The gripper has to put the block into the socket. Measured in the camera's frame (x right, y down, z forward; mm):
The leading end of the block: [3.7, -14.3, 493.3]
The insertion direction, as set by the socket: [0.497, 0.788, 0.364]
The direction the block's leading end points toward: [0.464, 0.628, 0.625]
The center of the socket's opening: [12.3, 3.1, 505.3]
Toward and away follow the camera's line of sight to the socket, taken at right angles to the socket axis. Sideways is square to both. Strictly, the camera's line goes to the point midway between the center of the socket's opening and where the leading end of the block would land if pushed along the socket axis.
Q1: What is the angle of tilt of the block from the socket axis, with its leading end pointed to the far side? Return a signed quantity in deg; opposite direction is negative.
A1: 18
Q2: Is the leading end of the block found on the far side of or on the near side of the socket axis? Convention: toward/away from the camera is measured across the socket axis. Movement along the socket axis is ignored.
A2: near side
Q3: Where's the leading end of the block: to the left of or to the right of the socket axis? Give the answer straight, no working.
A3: right
